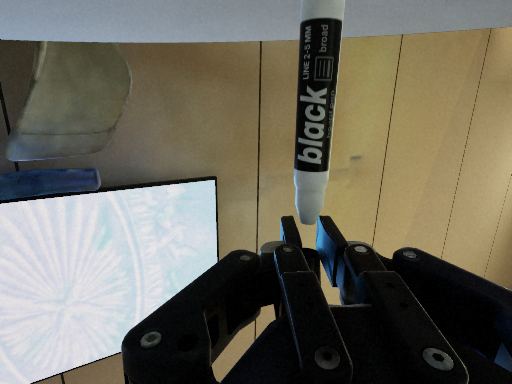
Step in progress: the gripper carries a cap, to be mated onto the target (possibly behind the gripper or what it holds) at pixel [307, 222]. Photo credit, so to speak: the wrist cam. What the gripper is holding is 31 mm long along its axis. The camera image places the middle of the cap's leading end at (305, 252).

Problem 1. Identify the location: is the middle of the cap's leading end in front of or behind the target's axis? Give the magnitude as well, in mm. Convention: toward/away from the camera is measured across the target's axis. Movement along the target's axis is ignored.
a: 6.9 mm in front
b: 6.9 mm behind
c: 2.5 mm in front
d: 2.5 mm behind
d
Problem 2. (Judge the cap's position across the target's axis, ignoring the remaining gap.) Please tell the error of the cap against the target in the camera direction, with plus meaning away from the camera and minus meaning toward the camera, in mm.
+2.5 mm
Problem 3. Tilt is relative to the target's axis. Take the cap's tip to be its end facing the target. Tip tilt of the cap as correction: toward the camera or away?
As correction, the tip should be tilted 5.3° toward the camera.
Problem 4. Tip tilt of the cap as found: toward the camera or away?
As found, the tip is tilted 5.3° away from the camera.
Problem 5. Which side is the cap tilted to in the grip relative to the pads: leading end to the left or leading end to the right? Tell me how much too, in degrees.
Hard to tell from this view: somewhere between 20.0° left and 14.0° right. A closer look or another angle would help.
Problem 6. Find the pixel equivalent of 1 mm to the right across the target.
1.9
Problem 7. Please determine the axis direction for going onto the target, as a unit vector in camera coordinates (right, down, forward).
[0.01, -0.96, -0.28]
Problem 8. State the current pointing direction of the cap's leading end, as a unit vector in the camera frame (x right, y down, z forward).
[0.02, -0.98, -0.19]
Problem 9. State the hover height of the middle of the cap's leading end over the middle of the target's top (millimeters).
19.1 mm
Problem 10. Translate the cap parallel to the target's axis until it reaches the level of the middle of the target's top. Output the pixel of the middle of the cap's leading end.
(308, 220)
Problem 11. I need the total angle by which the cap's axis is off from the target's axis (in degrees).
5.4°
